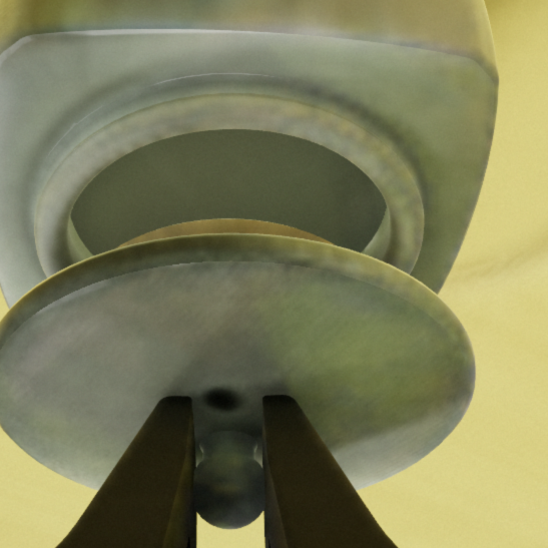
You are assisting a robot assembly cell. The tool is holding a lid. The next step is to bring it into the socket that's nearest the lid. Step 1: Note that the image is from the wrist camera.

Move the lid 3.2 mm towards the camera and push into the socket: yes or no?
Yes. It's already straight, so go ahead.
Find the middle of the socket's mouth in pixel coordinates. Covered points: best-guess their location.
(229, 252)
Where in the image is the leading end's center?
(226, 312)
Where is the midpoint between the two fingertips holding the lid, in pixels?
(228, 438)
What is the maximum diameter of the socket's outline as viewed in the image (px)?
332 px
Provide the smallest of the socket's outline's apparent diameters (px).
213 px
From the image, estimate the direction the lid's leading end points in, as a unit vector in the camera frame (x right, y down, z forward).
[0.01, -0.73, 0.68]
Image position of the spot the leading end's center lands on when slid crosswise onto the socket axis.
(230, 295)
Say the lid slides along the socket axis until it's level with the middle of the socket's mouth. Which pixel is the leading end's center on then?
(224, 269)
